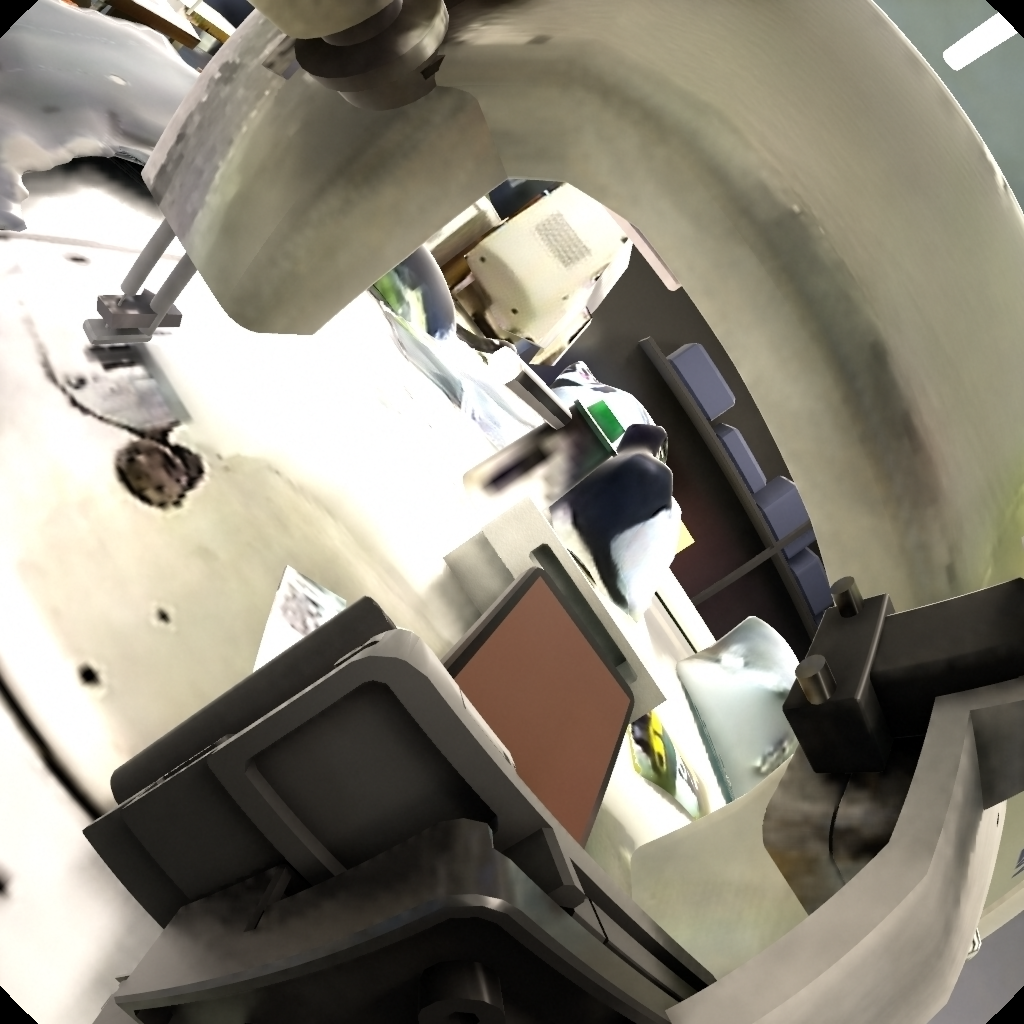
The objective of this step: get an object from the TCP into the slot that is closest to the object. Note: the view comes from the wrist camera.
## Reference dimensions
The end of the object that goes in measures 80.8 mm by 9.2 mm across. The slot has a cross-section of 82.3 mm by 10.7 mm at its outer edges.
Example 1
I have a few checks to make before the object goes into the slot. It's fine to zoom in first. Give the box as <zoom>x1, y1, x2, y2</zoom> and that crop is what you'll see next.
<zoom>460, 470, 760, 770</zoom>
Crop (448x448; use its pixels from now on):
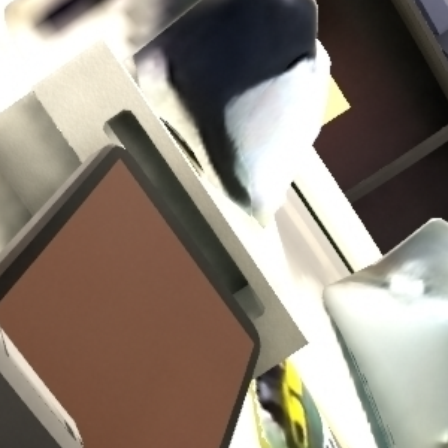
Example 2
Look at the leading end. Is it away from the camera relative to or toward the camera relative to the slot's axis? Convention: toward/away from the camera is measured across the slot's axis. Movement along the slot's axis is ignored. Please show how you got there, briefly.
Leading end at (185, 247), slot at (187, 222)
Gap along the axis ≈ 13.8 mm
Pushed straight in, it lands at (181, 235)
Its miss has a component of 10.9 px away from the camera
Scale that way ≈ 3.02 px/mm
Offset = 10.9 / 3.02 = 3.6 mm
Answer: Away
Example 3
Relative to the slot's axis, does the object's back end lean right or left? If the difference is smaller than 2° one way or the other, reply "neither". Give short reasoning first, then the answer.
Leading end at (185, 247)
50 mm back along its center line: (129, 353)
If it were straight, that would be at (203, 304)
The difference has a component of 87.8 px left
At about 4.23 px/mm, that's 87.8 / 4.23 = 20.8 mm
Its back end leans asin(20.8 / 50) = 25° that way, so its leading end points right
Answer: Left
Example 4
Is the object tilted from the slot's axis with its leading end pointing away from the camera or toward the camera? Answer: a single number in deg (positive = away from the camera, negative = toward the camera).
-10
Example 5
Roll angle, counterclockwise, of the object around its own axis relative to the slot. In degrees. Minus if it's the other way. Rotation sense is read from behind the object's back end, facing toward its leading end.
0
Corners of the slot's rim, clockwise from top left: (100, 125), (128, 106), (268, 311), (240, 329)
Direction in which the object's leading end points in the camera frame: [0.39, -0.31, 0.87]
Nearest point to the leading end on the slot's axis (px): (191, 233)
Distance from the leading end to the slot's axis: 4.7 mm
